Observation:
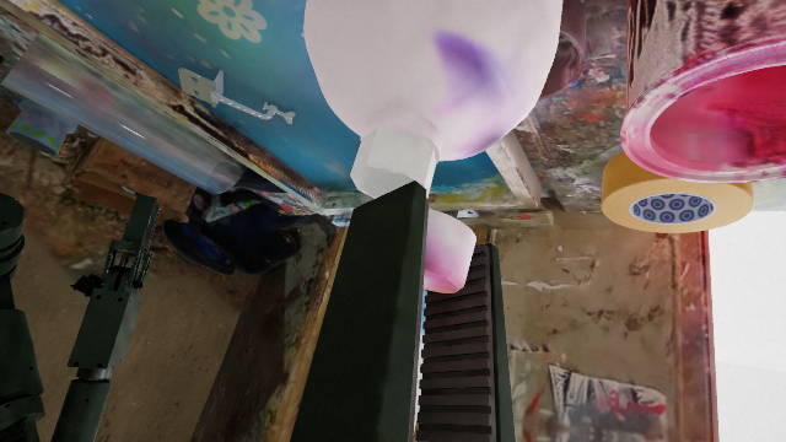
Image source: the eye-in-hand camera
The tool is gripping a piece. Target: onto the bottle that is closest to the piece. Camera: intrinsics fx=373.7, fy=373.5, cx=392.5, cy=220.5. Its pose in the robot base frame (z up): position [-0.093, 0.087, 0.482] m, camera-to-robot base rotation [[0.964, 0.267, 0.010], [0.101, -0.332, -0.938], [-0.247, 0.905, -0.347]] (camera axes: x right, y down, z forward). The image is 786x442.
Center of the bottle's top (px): (388, 188)
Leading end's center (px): (432, 228)
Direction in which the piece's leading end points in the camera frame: [0.32, -0.88, 0.34]
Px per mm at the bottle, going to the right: 3.6
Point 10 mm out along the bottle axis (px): (379, 220)
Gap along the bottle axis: 4 mm
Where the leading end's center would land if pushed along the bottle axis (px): (435, 215)
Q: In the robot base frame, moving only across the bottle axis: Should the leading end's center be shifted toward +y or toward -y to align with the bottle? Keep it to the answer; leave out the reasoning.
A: +y
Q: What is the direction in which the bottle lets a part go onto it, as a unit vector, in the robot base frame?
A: [0.00, 0.00, -1.00]
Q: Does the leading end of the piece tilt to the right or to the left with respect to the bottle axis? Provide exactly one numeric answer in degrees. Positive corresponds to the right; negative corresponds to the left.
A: 5
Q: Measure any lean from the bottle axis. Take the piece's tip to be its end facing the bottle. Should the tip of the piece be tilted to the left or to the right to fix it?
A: The tip should be tilted to the left.
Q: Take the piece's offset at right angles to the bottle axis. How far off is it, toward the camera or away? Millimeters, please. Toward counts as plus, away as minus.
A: -11 mm
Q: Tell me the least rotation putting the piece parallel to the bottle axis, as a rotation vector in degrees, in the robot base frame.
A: [-1, 5, 0]
